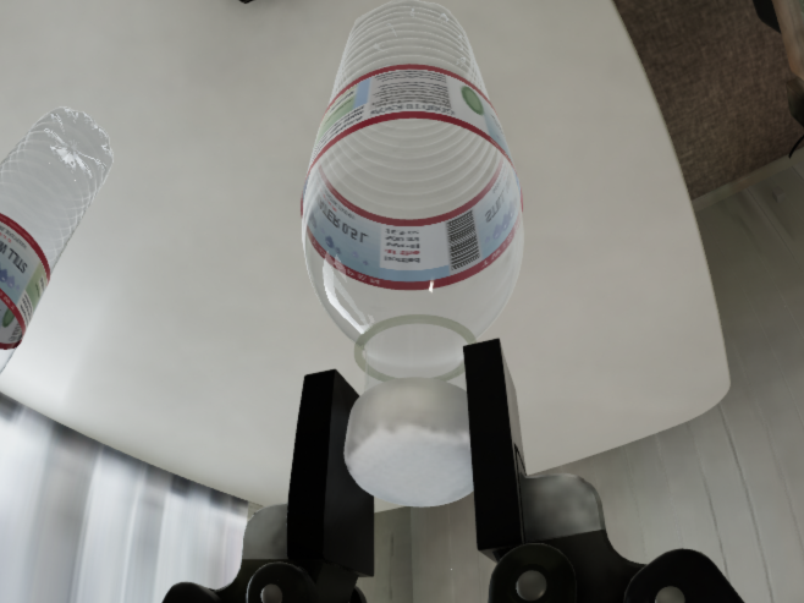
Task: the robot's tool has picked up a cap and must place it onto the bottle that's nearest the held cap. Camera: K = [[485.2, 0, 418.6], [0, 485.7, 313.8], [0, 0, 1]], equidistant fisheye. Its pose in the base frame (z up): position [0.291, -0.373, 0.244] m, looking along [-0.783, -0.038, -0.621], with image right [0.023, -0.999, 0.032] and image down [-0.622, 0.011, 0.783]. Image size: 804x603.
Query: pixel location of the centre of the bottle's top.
(417, 395)
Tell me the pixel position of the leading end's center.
(419, 426)
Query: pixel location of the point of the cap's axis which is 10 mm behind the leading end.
(416, 465)
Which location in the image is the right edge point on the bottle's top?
(470, 393)
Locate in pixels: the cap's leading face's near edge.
(419, 375)
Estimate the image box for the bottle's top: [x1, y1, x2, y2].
[364, 367, 470, 418]
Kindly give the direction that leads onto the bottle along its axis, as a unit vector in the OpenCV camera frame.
[-0.03, -0.78, 0.62]
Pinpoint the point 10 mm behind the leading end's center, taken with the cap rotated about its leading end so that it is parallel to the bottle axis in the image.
(420, 472)
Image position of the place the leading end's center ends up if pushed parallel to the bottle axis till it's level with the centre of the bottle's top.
(417, 395)
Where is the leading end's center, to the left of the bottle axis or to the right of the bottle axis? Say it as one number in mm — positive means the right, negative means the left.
0.0
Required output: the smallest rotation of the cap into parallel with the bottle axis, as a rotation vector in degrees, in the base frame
[5, -16, 0]
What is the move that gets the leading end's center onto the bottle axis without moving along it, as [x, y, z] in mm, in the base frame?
[0.1, 0.1, 0.0]
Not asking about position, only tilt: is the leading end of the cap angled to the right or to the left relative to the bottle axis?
Right
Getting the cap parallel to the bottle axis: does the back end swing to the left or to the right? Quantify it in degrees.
Right, 4.7°
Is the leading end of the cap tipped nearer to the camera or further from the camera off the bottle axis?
Further
